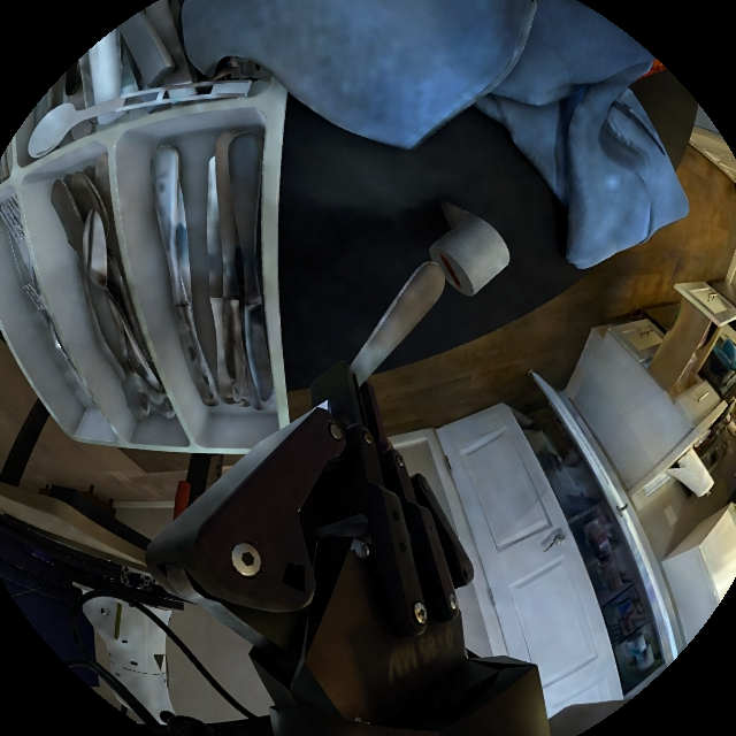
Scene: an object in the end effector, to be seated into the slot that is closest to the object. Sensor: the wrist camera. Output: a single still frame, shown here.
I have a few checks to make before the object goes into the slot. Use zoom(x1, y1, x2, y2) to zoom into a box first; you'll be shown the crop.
zoom(290, 180, 500, 390)
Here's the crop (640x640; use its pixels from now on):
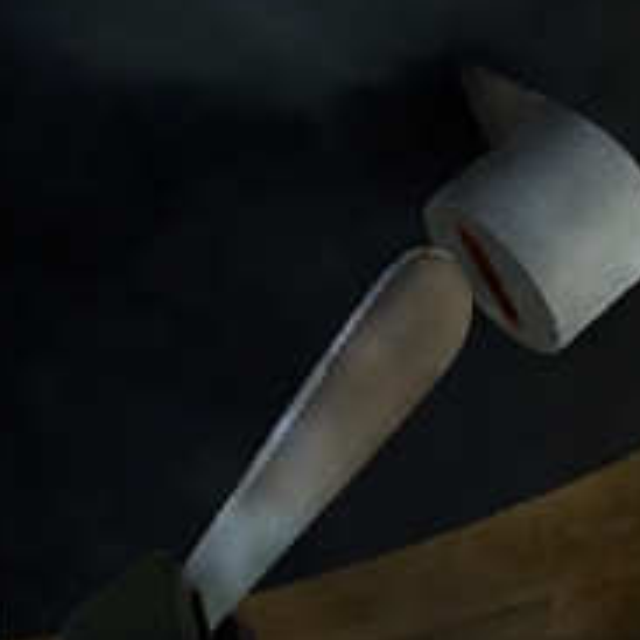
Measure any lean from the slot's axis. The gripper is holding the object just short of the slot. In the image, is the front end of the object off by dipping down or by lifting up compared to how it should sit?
up
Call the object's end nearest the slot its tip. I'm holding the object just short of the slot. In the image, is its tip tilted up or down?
Up
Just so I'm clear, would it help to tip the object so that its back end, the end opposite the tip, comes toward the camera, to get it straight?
No
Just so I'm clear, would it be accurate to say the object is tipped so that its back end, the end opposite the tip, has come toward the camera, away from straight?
Yes
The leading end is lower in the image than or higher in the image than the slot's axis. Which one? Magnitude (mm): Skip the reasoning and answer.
higher, 4.8 mm
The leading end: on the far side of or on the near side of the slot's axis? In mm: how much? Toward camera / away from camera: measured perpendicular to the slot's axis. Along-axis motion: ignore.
near side, 17.2 mm
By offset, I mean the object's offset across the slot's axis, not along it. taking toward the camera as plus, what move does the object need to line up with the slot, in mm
-17.2 mm
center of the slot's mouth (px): (490, 278)
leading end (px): (459, 268)
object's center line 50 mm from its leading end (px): (279, 496)
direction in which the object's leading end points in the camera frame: [0.61, -0.78, 0.12]
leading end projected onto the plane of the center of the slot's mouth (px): (496, 237)
